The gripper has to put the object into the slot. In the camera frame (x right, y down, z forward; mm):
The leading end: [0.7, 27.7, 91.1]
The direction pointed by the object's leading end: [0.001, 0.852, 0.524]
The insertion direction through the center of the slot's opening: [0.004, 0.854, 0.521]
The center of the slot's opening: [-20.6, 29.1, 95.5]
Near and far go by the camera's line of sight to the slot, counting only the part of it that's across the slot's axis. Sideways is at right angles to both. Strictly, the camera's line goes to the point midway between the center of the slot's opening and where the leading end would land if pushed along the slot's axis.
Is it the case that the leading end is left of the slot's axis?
no
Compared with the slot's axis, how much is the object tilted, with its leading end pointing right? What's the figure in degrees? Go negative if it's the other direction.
0
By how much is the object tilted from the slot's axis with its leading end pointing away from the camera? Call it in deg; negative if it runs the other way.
0
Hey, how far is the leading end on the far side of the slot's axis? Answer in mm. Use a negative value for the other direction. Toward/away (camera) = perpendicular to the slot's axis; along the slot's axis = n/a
-6.4
